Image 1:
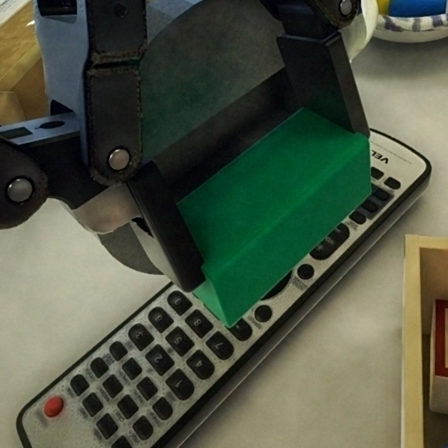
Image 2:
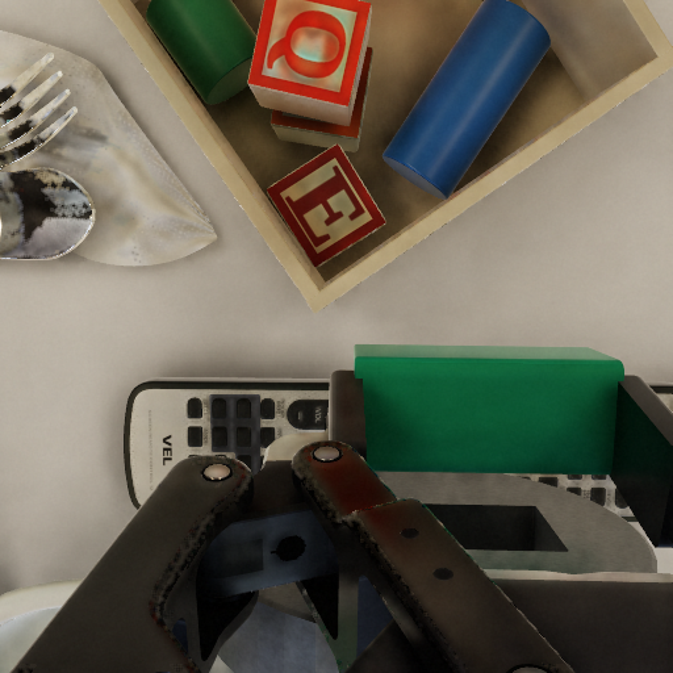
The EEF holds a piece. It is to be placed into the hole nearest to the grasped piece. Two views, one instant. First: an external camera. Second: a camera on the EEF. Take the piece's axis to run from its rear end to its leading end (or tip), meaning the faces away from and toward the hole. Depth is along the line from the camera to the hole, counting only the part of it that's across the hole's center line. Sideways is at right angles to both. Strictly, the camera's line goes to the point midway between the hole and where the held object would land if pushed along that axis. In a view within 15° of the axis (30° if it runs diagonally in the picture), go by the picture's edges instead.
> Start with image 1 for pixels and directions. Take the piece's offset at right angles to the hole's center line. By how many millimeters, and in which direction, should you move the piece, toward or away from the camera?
6 mm away from the camera
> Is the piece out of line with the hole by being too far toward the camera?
Yes
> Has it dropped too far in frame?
Yes
